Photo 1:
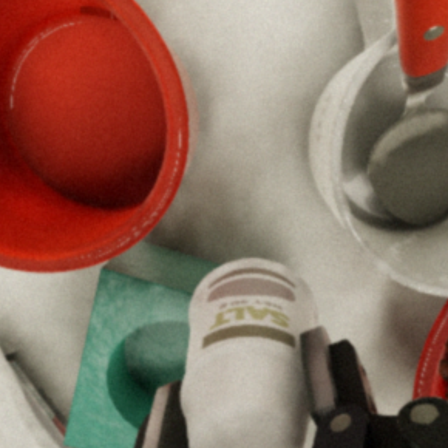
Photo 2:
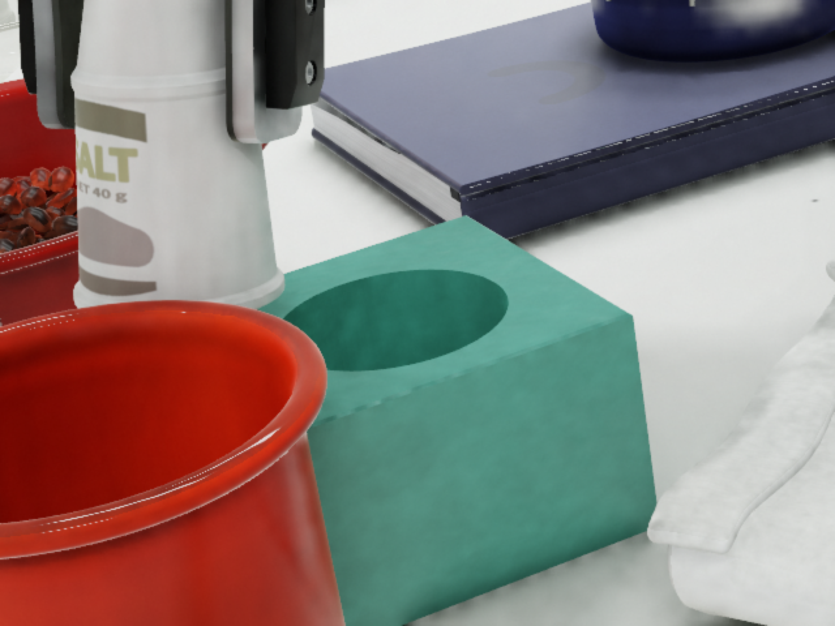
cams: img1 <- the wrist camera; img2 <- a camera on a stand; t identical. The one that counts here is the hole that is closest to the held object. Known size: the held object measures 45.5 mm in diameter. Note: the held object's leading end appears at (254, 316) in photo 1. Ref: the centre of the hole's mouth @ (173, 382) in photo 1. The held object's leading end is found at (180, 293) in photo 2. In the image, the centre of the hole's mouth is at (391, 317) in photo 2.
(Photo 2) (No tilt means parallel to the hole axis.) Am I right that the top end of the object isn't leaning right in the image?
No
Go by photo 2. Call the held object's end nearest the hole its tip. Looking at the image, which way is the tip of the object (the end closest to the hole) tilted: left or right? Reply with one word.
left
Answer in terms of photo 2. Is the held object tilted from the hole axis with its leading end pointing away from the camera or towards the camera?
Towards
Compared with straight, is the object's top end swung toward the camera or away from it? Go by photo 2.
The top end is swung away from the camera.
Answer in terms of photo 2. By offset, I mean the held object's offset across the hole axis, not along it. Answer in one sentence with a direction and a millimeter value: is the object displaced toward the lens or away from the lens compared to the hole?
It is displaced 9.2 mm away from the lens.
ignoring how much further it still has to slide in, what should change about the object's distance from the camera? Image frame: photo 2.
make it closer
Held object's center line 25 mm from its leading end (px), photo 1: (251, 354)
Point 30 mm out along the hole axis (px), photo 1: (158, 421)
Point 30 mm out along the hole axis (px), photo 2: (368, 189)
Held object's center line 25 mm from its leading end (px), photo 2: (171, 181)
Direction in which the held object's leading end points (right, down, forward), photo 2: [0.04, 0.96, 0.29]
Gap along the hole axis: 11.4 mm
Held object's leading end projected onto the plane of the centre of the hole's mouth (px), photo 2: (190, 341)
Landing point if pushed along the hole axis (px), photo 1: (255, 306)
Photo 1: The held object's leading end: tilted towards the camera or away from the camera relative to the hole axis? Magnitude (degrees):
9° towards
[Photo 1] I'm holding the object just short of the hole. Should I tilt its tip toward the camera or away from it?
Away from the camera.
